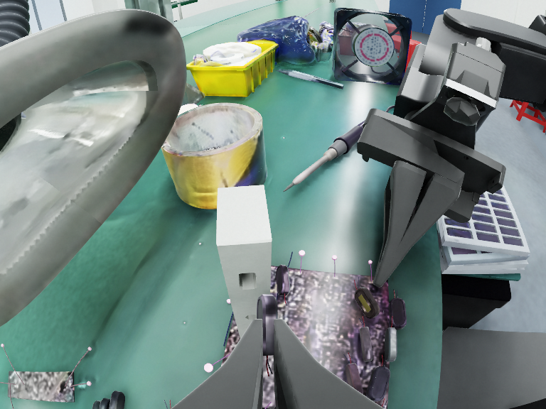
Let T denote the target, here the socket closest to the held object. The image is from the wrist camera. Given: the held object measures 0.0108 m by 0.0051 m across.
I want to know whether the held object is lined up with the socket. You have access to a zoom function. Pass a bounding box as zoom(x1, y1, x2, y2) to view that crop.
zoom(160, 220, 330, 390)
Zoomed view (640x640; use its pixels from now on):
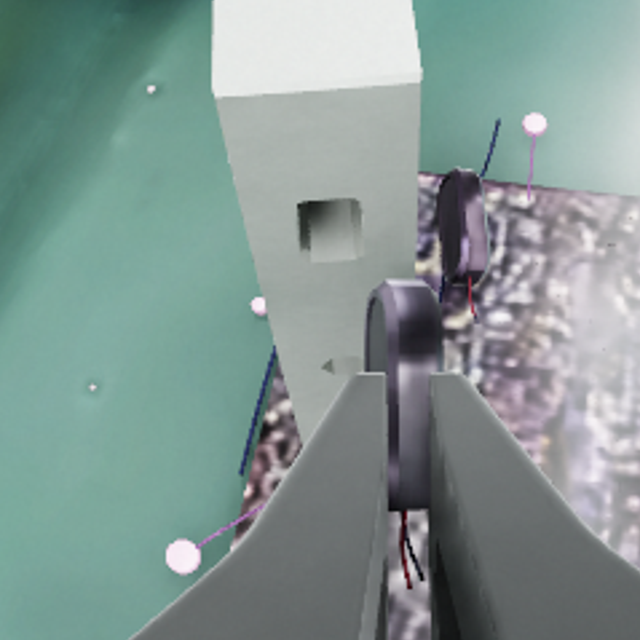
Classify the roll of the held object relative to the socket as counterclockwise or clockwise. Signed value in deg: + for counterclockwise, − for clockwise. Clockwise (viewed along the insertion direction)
-13
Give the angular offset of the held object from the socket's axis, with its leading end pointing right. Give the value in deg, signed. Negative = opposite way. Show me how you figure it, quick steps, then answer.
Leading end at [401, 280]
20 mm back along its center line: [403, 493]
If it were straight, that would be at [428, 487]
The difference has a component of 23.1 px left
At about 11.55 px/mm, that's 23.1 / 11.55 = 2.0 mm
Its rear end leans asin(2.0 / 20) = 6° that way, so its leading end points right
Final answer: 6
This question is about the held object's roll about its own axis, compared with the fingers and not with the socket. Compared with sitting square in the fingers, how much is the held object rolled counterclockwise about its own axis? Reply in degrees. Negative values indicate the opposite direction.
-14
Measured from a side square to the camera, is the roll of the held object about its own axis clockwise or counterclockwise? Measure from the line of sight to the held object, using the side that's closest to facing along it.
clockwise
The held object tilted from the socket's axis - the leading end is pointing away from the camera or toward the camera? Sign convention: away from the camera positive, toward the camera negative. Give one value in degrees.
-24
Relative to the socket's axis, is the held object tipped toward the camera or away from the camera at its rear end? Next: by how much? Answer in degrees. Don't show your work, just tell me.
away, 24°
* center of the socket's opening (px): [330, 232]
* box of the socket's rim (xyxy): [291, 197, 365, 263]
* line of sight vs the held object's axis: 87°
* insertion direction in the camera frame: [-0.12, -0.71, 0.70]
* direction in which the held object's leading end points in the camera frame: [-0.01, -0.93, 0.36]
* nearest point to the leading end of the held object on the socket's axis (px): [333, 279]
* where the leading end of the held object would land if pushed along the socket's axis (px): [396, 234]
